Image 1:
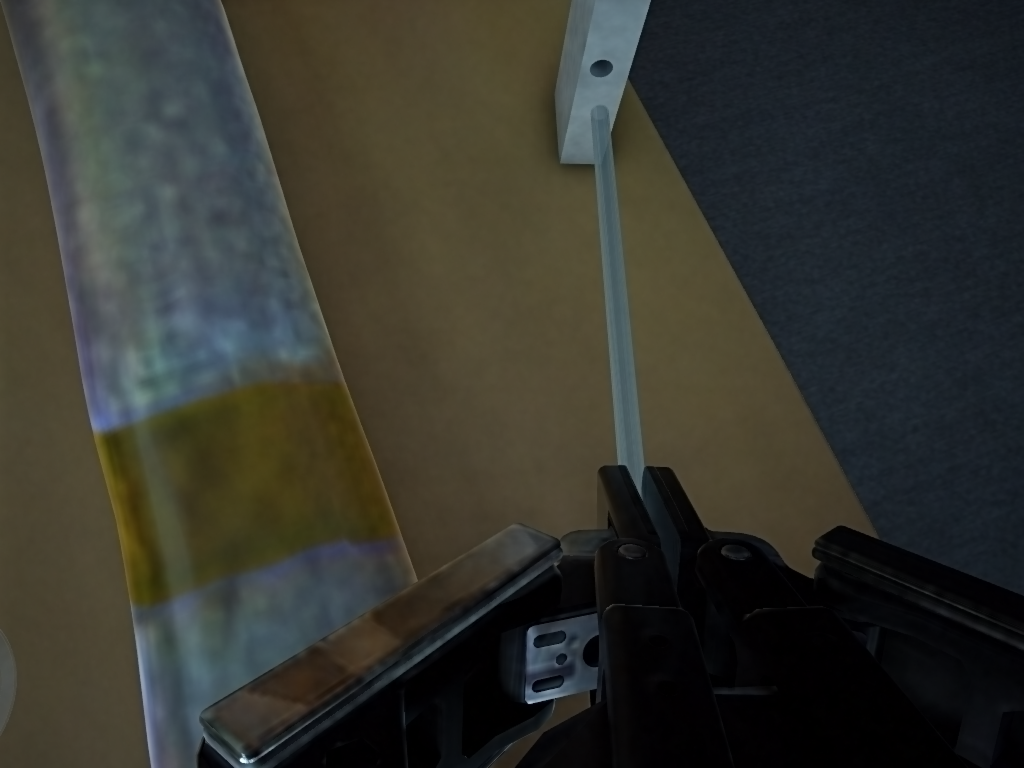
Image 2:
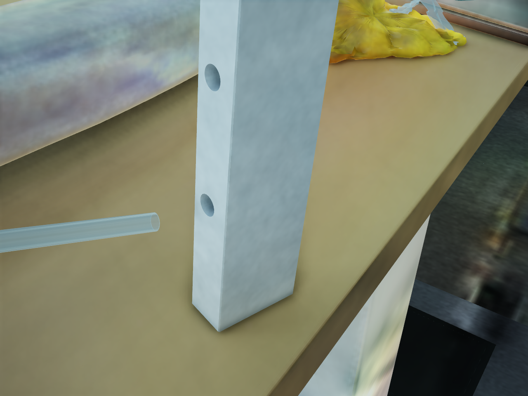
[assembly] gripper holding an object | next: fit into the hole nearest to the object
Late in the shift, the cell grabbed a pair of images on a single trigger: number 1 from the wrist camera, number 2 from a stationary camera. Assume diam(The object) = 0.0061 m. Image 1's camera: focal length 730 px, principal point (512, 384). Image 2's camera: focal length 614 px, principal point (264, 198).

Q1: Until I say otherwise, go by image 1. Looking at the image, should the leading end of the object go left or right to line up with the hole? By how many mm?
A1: Right, 2.1 mm
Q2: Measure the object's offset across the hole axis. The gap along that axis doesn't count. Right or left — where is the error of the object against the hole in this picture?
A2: Left
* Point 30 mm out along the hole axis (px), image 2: (126, 235)
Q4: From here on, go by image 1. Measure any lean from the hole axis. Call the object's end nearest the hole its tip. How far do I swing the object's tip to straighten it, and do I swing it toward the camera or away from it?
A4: 13°, toward the camera
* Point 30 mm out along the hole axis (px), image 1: (608, 138)
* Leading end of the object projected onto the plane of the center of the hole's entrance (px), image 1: (595, 69)
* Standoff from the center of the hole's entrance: 18.8 mm
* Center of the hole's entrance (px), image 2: (207, 205)
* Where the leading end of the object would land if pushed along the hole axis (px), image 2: (203, 203)
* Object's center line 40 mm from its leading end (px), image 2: (28, 237)
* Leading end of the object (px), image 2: (155, 221)
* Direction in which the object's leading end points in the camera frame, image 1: [0.01, -0.83, 0.56]
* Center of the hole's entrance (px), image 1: (601, 68)
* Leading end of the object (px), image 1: (599, 112)
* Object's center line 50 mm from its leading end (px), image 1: (608, 214)
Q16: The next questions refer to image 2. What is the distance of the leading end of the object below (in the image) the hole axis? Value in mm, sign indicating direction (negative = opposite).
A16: -0.9
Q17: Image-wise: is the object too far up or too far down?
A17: Too far up
